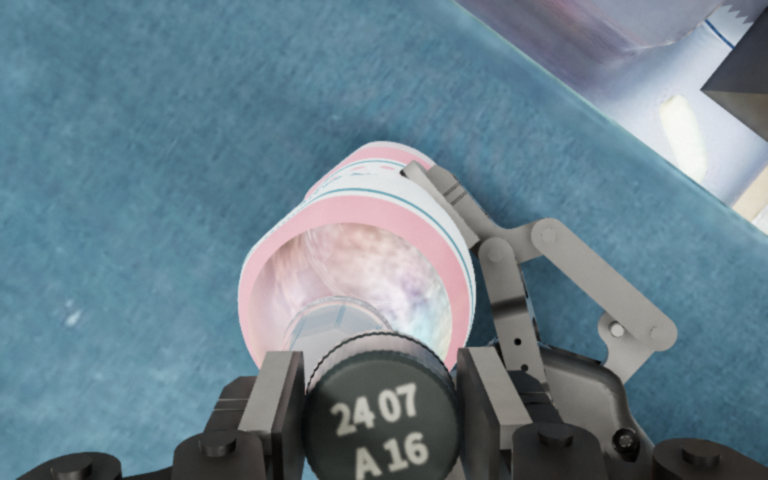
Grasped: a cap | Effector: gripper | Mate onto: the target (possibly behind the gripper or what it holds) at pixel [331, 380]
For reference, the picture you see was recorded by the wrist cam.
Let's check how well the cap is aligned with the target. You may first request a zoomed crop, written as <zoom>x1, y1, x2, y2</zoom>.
<zoom>140, 60, 560, 480</zoom>
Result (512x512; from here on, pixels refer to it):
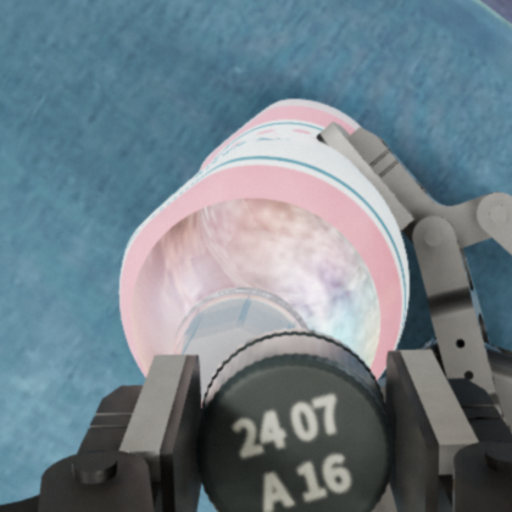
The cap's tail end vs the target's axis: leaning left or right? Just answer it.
right
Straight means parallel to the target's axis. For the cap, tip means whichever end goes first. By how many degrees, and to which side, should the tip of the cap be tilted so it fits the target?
2.6° to the right
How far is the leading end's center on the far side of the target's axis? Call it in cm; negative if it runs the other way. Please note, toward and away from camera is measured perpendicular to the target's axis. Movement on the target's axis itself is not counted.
0.07
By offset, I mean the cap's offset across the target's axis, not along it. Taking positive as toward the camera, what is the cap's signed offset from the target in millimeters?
-0.7 mm
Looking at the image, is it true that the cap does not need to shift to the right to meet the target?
Yes
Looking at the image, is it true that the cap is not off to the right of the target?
No
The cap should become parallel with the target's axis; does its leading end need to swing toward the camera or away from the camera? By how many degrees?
toward, 8.2°
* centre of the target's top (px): (233, 390)
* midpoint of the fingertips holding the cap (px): (294, 425)
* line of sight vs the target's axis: 23.4°
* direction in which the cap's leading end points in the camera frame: [-0.02, -0.08, 1.00]
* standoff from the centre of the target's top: 0.46 cm
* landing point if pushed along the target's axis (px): (294, 407)
